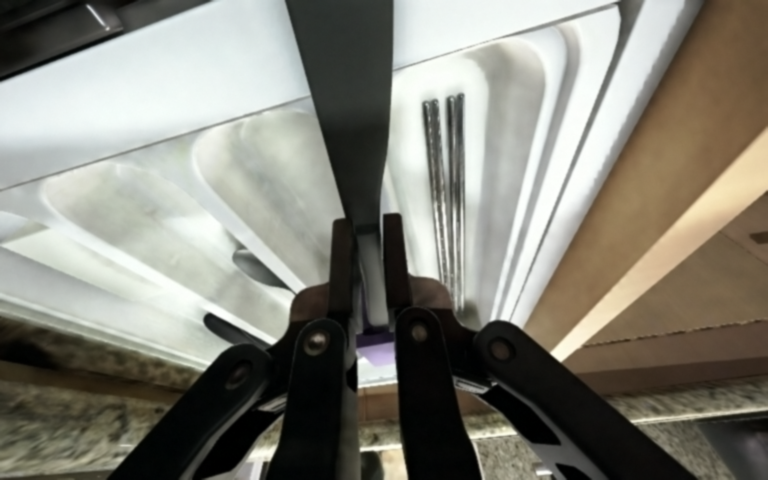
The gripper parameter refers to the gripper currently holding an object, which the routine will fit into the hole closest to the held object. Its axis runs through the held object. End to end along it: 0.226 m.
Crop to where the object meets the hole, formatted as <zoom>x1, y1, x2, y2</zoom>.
<zoom>320, 240, 430, 350</zoom>
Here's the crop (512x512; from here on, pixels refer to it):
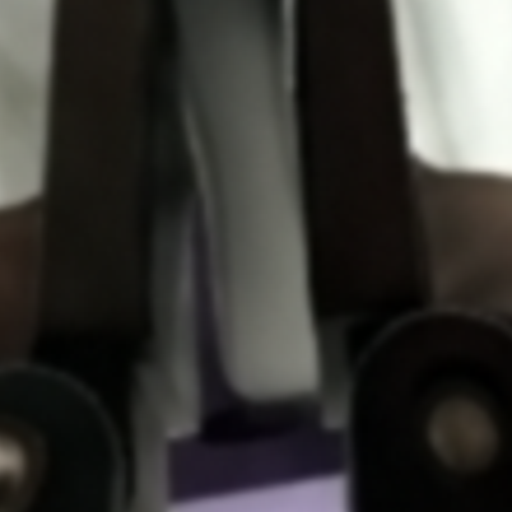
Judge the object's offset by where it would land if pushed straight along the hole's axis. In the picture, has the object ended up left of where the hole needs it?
No
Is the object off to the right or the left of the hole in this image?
The right
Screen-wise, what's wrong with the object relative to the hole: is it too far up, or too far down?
It's too far up on the screen.
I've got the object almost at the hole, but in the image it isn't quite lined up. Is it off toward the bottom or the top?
top
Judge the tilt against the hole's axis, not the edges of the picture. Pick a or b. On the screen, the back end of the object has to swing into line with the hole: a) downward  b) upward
b
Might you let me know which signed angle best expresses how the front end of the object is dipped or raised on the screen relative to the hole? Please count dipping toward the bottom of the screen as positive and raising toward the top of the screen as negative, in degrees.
-2.7°
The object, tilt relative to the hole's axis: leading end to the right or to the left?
Left
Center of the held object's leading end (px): (296, 396)
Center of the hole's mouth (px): (255, 420)
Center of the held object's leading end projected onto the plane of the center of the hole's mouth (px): (298, 400)
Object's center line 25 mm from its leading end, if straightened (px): (254, 334)
